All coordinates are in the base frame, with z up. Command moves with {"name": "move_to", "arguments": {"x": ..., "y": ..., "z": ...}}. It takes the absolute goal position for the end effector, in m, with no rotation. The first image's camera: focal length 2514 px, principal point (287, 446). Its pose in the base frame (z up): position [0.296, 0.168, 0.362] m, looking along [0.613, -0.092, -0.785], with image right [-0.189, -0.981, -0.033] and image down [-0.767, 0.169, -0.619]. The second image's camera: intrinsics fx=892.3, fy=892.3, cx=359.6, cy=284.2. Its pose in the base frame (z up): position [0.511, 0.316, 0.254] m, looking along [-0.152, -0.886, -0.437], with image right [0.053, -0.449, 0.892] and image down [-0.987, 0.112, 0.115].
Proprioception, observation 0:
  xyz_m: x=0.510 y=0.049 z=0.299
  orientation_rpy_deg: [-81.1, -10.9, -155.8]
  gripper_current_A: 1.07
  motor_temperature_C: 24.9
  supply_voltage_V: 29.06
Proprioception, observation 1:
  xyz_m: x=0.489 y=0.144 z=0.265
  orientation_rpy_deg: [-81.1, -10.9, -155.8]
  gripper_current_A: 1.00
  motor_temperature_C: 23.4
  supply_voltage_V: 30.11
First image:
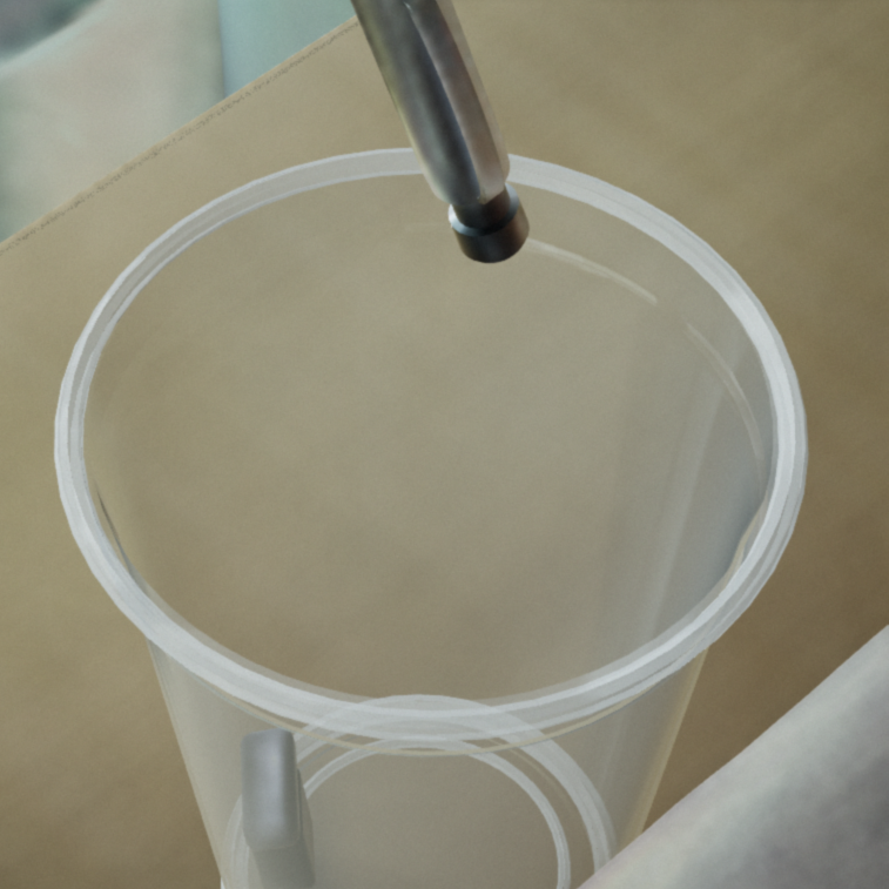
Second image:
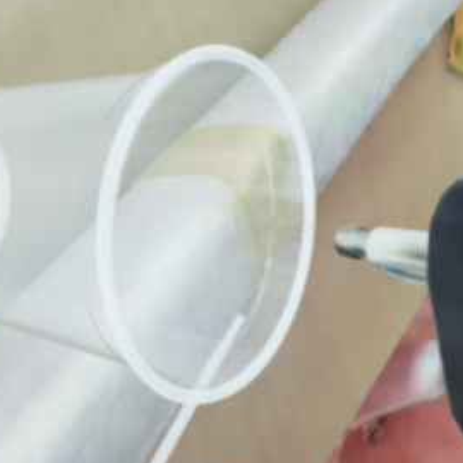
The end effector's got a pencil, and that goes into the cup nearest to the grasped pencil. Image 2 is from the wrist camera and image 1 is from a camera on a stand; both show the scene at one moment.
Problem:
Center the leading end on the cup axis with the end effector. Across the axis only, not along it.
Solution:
{"name": "move_to", "arguments": {"x": 0.490, "y": 0.151, "z": 0.265}}
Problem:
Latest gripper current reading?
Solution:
1.00 A
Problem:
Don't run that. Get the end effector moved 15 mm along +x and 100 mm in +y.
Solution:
{"name": "move_to", "arguments": {"x": 0.504, "y": 0.244, "z": 0.265}}
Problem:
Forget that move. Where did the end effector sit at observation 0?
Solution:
x=0.510 y=0.049 z=0.299
